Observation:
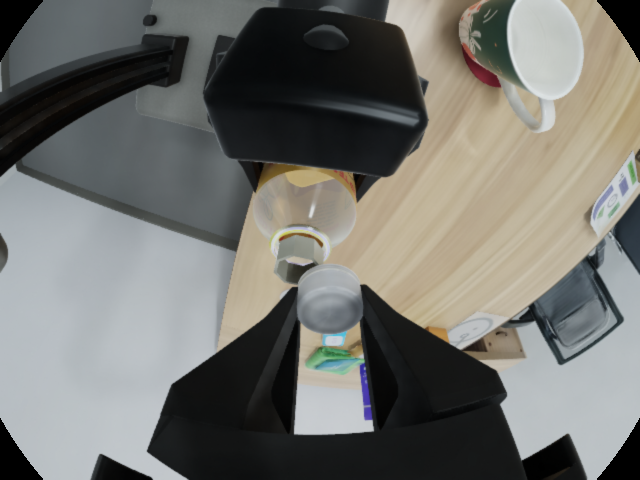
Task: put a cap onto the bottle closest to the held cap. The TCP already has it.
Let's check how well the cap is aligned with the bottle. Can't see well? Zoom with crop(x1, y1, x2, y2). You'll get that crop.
crop(210, 170, 420, 380)
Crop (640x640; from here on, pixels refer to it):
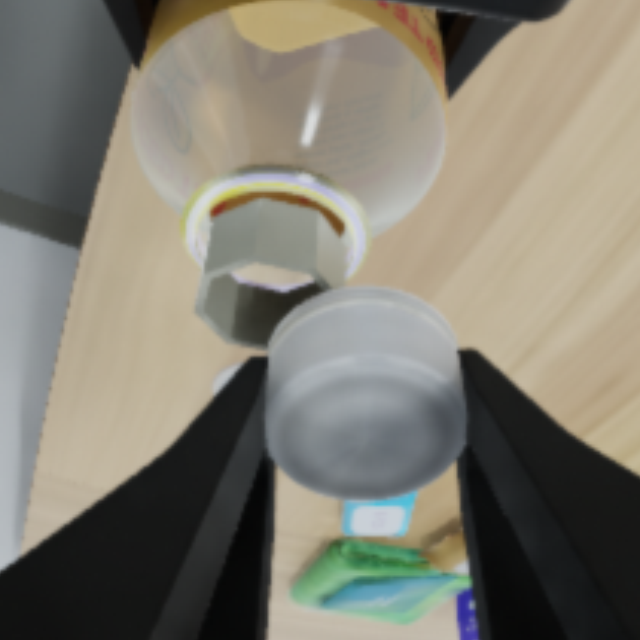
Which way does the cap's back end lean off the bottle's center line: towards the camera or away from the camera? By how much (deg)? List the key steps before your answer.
Leading end at x=363, y=366
10 mm back along its center line: x=365, y=410
If it were straight, that would be at x=363, y=422
The difference has a component of 9.5 px towards the camera
At about 3.58 px/mm, that's 9.5 / 3.58 = 2.7 mm
Its back end leans asin(2.7 / 10) = 16° that way, so its leading end points away from the camera
Final answer: 16° towards
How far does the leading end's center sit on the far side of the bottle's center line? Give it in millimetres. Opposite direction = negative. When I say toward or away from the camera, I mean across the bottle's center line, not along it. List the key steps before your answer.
Leading end at x=363, y=366, bottle at x=268, y=308
Gap along the axis ≈ 7.2 mm
Pushed straight on, it lands at x=363, y=329
Its miss has a component of 16.1 px away from the camera
Scale that way ≈ 3.94 px/mm
Offset = 16.1 / 3.94 = 4.1 mm
Final answer: 4.1
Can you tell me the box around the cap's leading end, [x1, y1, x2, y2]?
[265, 285, 460, 435]
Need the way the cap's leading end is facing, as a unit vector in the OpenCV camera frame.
[0.00, -0.48, 0.88]
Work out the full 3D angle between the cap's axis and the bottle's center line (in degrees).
15
